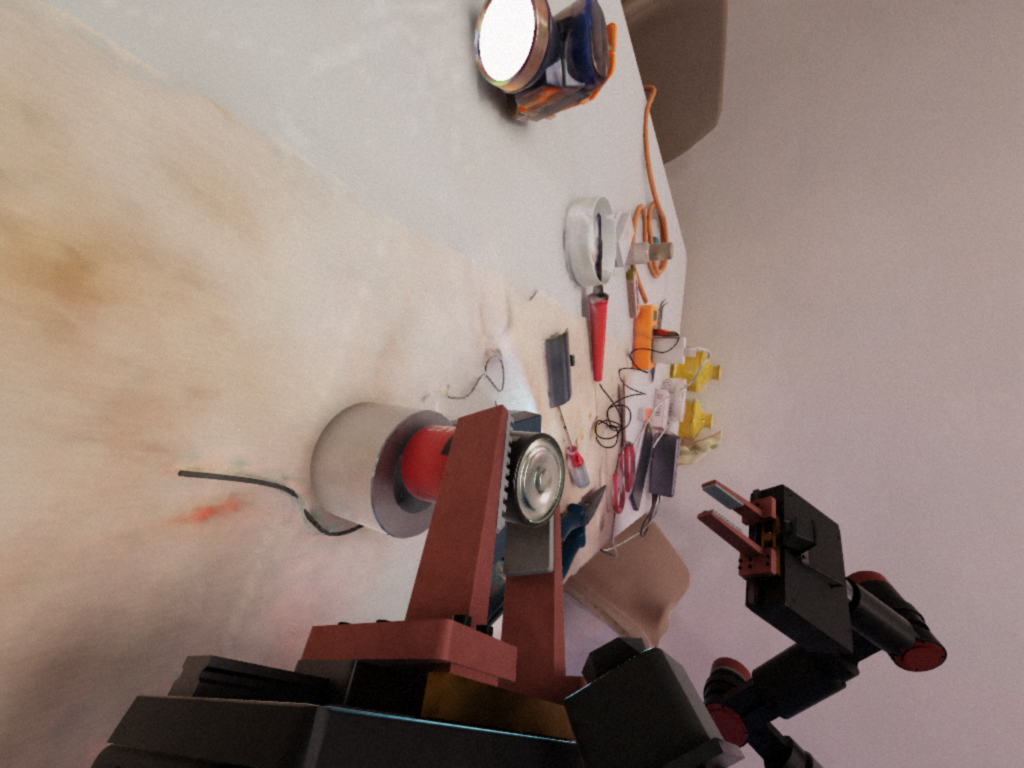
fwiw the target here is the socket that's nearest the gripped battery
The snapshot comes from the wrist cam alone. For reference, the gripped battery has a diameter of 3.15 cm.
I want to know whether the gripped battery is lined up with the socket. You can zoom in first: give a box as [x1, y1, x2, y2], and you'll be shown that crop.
[360, 290, 620, 550]
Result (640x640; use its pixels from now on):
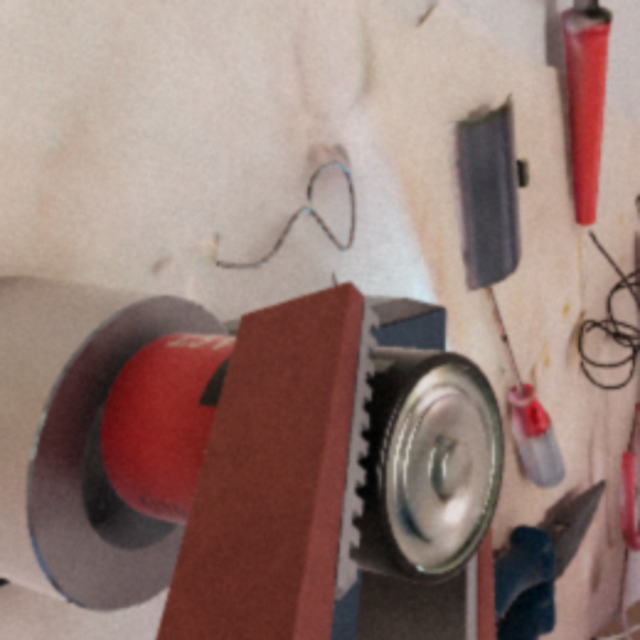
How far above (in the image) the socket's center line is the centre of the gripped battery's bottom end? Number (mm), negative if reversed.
5.4
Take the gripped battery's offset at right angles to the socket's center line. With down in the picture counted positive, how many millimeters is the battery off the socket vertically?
-5.4 mm
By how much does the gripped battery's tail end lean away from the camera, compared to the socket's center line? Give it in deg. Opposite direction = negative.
-9.6
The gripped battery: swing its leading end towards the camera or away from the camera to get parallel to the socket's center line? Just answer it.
towards
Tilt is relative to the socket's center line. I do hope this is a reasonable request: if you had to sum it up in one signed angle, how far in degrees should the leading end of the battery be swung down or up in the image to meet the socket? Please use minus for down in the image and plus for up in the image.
+2.5°
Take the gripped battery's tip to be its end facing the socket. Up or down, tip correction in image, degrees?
Up 2.5°
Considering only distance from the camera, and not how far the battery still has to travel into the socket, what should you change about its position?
Move it farther from the camera
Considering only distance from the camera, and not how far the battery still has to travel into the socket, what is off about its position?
It is too close to the camera
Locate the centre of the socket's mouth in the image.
(154, 451)
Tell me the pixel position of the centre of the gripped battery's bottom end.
(174, 423)
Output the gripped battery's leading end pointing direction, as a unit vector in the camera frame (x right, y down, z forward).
[-0.79, 0.02, 0.62]
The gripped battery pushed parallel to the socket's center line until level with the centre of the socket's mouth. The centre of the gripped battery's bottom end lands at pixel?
(154, 419)
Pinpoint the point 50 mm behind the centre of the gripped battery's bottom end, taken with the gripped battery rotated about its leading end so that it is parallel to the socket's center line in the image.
(429, 482)
